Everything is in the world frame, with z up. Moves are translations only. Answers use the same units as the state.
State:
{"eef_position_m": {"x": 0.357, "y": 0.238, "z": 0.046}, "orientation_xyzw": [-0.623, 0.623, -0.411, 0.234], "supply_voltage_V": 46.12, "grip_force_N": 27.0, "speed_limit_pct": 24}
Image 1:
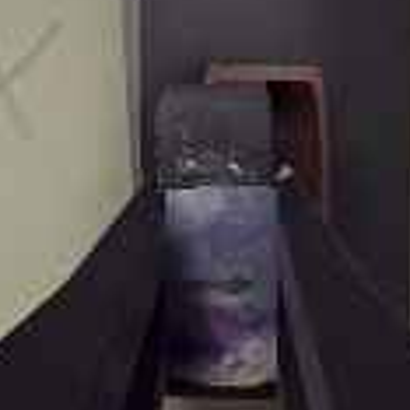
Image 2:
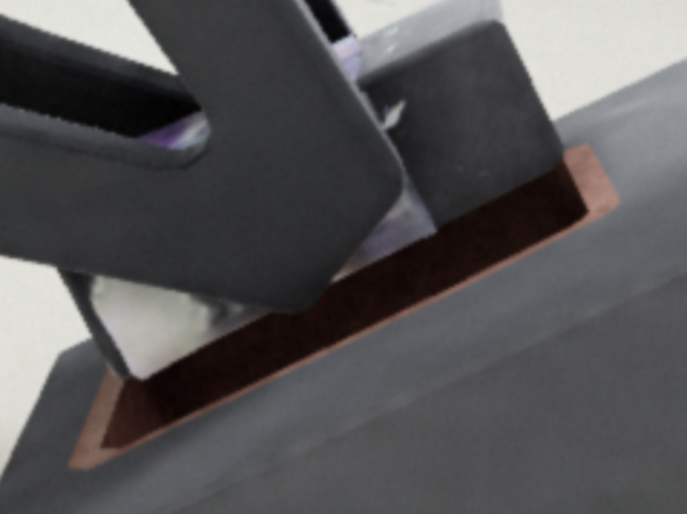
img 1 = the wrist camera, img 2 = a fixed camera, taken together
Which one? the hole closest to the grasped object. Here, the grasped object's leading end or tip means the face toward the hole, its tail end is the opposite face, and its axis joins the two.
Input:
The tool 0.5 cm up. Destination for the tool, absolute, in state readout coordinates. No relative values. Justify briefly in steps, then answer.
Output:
Now at {"x": 0.357, "y": 0.238, "z": 0.046}
Move by {"x": 0.000, "y": 0.000, "z": 0.005}
x: 0.357 + 0.000 = 0.357
y: 0.238 + 0.000 = 0.238
z: 0.046 + 0.005 = 0.051
Answer: {"x": 0.357, "y": 0.238, "z": 0.051}
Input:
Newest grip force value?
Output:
27.0 N
